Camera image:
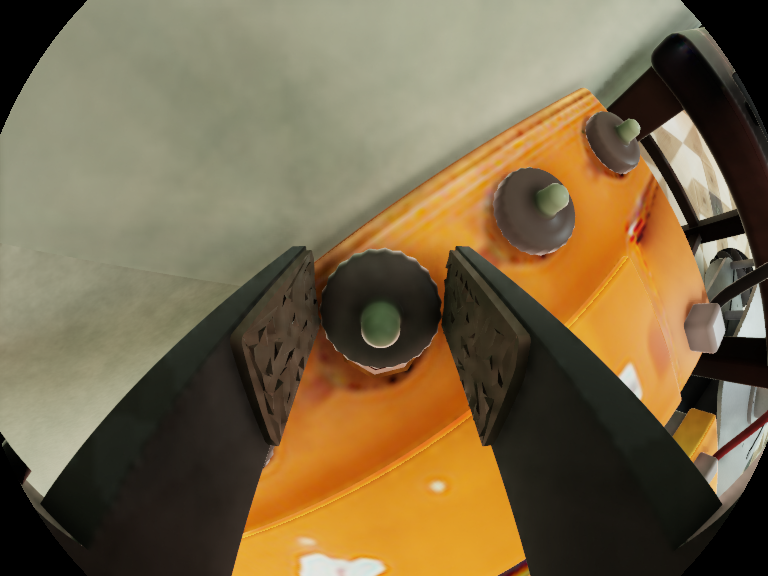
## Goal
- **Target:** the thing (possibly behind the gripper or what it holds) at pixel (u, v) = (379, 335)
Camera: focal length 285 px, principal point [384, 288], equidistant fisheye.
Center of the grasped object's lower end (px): [380, 305]
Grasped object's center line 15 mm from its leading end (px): [380, 320]
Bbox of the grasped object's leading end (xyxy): [323, 247, 437, 357]
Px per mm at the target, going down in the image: 3.0

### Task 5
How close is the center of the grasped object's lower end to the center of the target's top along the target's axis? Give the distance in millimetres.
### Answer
Can't tell exactly from nearly end-on: about 1 to 12 mm. A look from the side would help.
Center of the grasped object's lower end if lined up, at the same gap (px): [379, 337]
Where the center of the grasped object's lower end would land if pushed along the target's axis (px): [381, 305]
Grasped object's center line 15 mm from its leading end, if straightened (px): [379, 305]

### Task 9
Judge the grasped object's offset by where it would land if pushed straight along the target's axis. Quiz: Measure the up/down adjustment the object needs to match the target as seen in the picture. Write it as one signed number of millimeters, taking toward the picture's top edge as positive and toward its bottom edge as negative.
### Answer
-9.9 mm

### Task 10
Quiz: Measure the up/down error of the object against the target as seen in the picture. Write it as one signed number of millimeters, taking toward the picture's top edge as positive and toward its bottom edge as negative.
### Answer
+9.9 mm

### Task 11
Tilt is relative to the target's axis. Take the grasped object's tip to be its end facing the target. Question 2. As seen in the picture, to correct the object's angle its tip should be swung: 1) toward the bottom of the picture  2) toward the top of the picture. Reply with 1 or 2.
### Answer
1

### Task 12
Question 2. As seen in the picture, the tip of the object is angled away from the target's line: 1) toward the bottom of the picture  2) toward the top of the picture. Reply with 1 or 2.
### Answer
2
